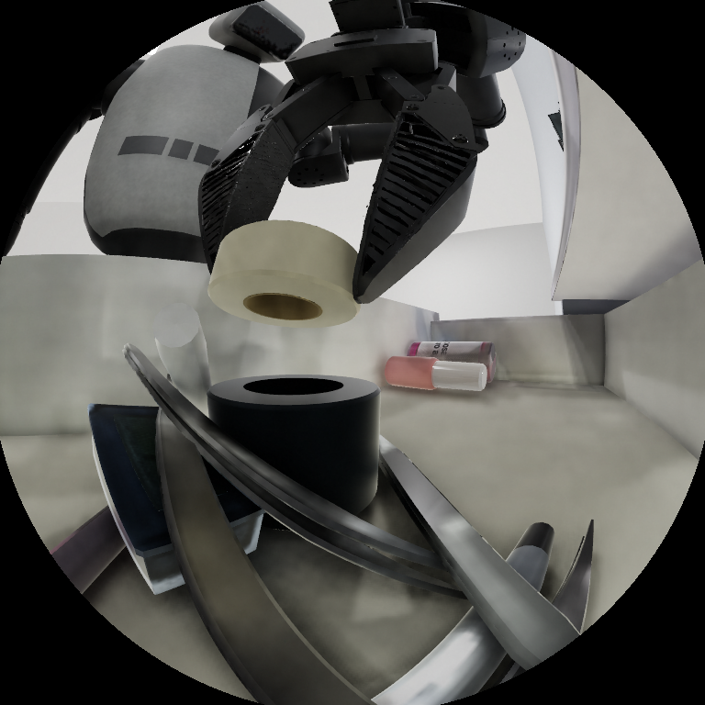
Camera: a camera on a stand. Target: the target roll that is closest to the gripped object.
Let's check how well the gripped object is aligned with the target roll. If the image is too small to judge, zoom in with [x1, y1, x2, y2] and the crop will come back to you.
[130, 90, 530, 490]
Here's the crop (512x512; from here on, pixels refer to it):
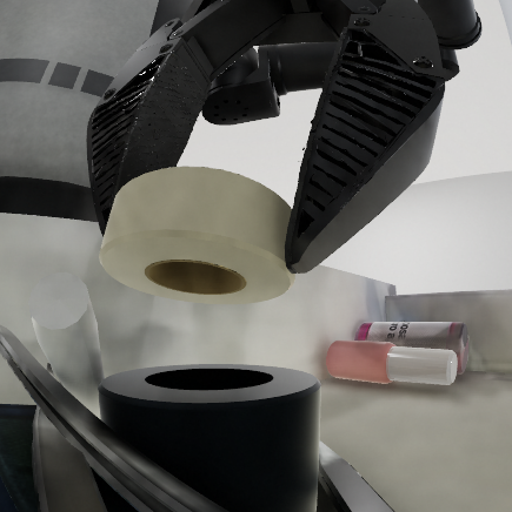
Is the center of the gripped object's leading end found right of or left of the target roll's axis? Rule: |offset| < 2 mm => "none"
Left
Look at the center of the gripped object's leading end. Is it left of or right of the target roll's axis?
Left
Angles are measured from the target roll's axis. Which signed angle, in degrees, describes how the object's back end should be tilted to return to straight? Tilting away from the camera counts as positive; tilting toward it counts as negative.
-10°
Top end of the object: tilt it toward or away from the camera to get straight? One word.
toward
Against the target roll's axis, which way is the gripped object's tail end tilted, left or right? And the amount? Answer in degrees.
6 deg right
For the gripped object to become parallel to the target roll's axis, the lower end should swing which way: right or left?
Right
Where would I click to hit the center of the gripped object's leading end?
[195, 279]
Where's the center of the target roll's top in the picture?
[208, 376]
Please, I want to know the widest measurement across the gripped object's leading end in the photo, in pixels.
197
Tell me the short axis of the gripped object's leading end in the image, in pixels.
66
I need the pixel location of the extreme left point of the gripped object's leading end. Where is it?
[101, 271]
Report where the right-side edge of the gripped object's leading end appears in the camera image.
[291, 291]
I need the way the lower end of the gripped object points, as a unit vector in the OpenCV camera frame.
[-0.06, 0.98, -0.17]
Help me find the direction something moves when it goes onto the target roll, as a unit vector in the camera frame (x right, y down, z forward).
[0.00, 1.00, 0.04]
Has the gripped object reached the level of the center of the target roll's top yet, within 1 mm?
No
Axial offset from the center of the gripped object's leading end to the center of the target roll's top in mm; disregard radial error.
23.5 mm
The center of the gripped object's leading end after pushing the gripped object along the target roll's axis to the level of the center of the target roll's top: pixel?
[195, 377]
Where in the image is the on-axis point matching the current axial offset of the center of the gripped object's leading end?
[208, 280]
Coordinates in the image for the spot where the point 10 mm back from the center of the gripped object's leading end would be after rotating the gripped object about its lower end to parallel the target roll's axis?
[196, 239]
